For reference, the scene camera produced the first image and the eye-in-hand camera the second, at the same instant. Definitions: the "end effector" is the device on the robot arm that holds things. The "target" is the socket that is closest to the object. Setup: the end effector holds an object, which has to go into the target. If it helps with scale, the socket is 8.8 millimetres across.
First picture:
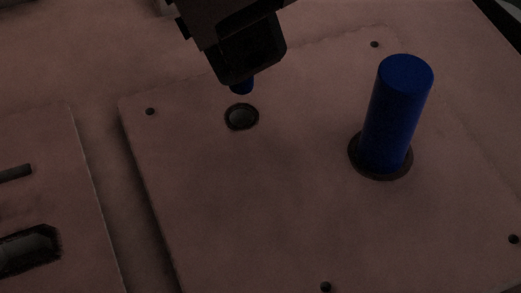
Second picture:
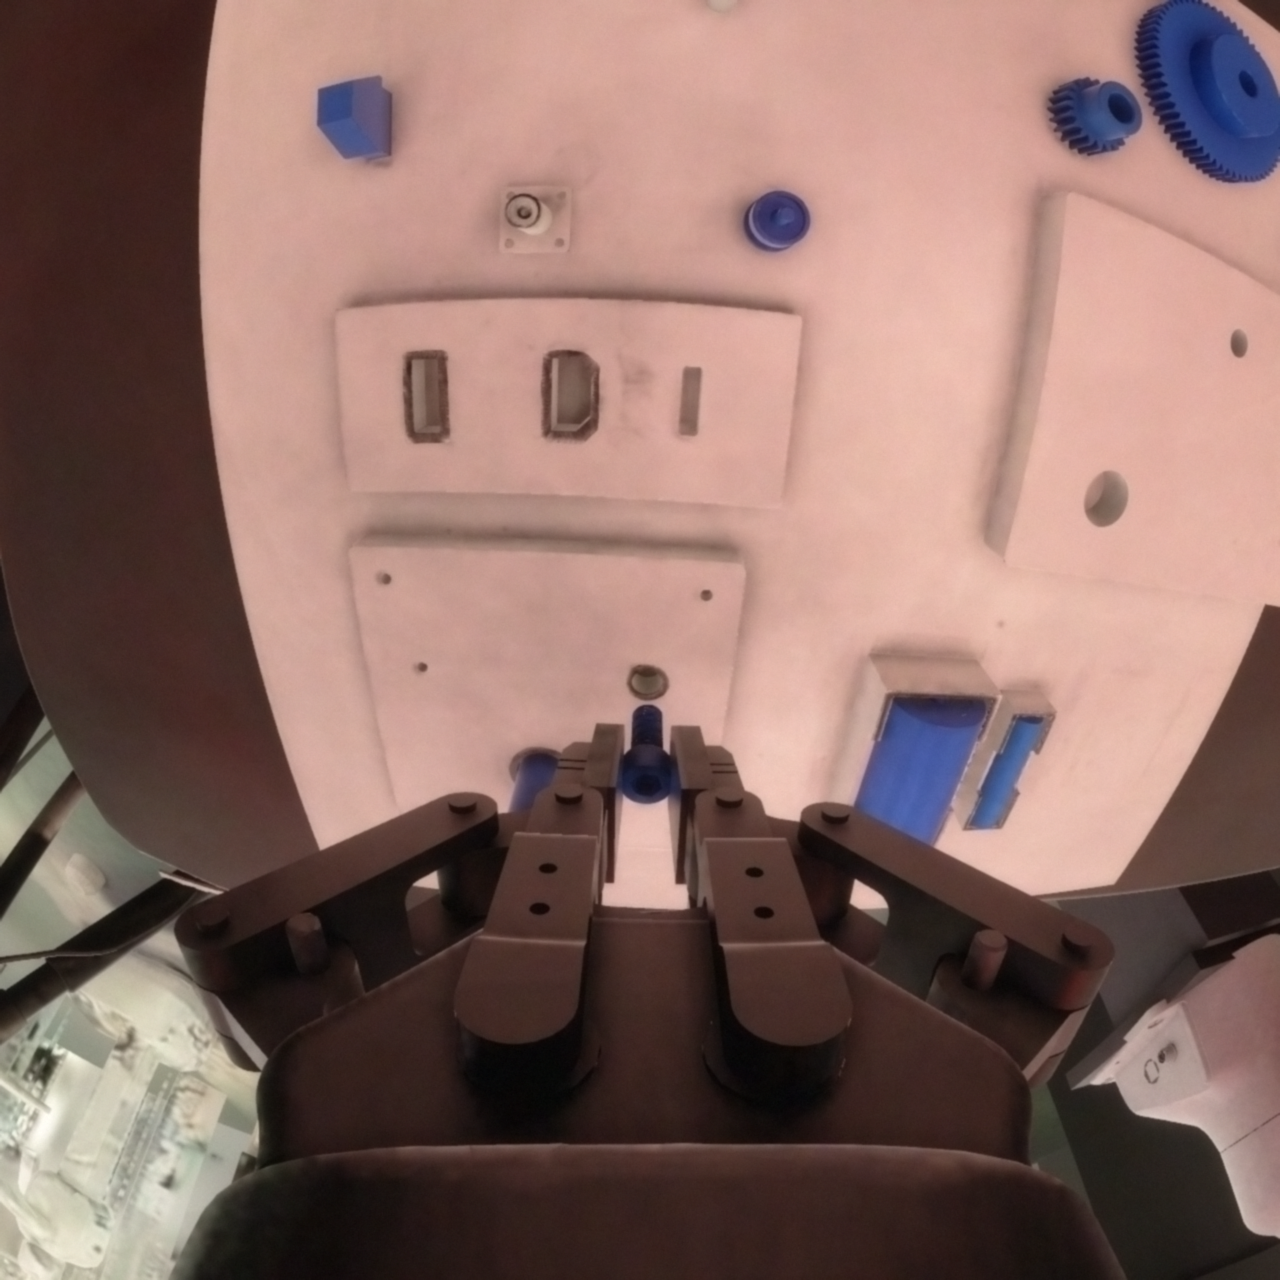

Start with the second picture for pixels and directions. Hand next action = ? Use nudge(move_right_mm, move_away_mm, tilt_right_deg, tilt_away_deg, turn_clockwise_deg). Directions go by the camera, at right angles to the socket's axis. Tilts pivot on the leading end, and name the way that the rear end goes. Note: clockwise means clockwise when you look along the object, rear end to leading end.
nudge(-0.4, -0.1, 0, 0, 0)
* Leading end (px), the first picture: [241, 86]
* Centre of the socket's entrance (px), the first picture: [241, 117]
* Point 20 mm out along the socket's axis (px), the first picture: [241, 79]
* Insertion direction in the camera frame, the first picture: [-0.02, 0.58, 0.82]
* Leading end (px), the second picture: [647, 715]
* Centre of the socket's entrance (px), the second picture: [647, 682]
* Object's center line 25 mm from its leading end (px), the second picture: [646, 777]
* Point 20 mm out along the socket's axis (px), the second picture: [645, 724]
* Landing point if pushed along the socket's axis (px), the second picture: [648, 683]
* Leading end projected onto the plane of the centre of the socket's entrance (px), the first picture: [241, 116]
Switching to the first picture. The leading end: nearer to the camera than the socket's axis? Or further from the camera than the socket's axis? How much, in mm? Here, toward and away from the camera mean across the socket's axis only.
Further, 0.4 mm
